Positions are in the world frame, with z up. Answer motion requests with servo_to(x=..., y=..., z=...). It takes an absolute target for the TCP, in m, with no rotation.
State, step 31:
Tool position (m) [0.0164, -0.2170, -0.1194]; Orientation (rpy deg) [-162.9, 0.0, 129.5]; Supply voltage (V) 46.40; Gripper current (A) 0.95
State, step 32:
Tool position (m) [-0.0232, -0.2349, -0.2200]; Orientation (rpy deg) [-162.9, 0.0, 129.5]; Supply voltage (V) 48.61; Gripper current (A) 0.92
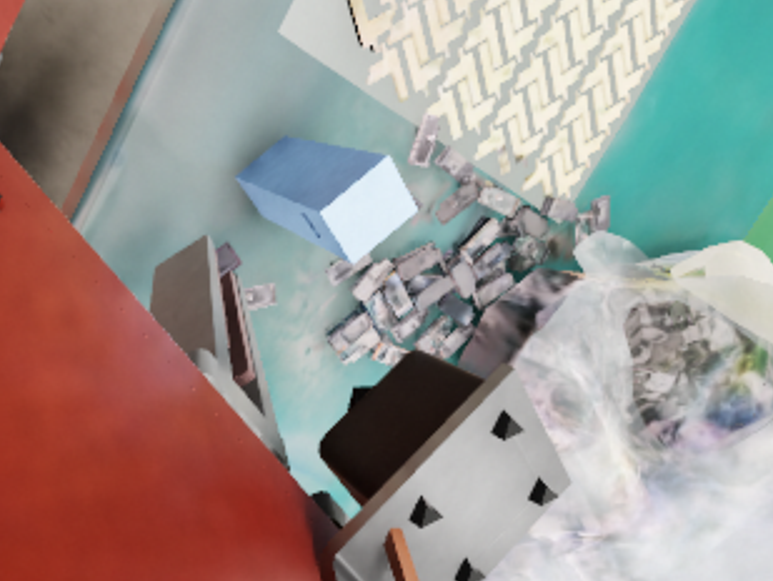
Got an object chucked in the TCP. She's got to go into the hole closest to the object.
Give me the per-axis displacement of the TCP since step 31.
[-0.0396, -0.0179, -0.1006]
